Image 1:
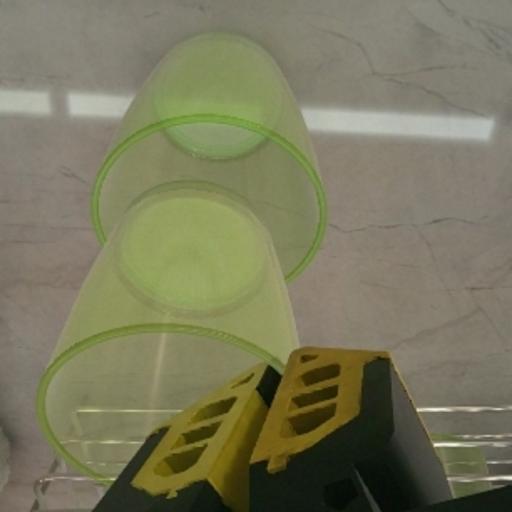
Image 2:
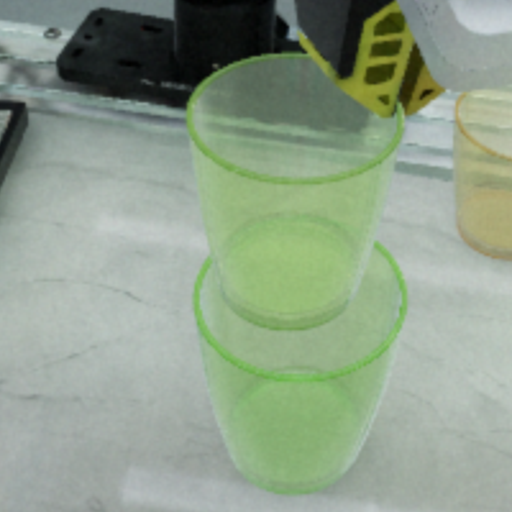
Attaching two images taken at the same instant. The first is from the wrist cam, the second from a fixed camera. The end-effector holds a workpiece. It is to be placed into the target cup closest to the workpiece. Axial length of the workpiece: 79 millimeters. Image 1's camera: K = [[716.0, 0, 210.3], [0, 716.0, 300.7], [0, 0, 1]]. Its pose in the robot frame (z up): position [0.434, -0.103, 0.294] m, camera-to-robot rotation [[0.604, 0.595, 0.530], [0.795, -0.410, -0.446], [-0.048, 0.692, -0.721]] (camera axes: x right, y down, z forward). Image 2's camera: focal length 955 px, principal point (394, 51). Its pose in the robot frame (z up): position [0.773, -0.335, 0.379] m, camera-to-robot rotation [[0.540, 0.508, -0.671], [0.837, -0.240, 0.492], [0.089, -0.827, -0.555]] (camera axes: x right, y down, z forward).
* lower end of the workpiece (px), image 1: (193, 243)
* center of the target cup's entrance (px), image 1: (208, 222)
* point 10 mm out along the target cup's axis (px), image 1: (206, 239)
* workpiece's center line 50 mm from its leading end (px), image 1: (182, 347)
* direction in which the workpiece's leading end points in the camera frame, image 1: [0.05, -0.67, 0.74]
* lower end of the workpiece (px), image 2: (289, 278)
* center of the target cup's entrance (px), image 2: (301, 290)
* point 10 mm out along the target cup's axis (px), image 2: (302, 272)
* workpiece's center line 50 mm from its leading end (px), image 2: (293, 177)
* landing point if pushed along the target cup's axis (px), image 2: (288, 294)
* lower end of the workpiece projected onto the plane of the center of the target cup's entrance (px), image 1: (194, 228)
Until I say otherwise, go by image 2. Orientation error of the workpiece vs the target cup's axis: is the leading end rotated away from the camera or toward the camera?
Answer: toward
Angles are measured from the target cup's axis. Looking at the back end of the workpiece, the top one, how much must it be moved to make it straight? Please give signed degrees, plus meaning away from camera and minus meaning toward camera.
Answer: -2°
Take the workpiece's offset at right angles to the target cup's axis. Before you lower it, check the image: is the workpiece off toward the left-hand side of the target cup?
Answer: Yes
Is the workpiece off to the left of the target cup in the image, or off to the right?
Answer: It's off to the left.
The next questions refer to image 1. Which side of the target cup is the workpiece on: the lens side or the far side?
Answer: the far side
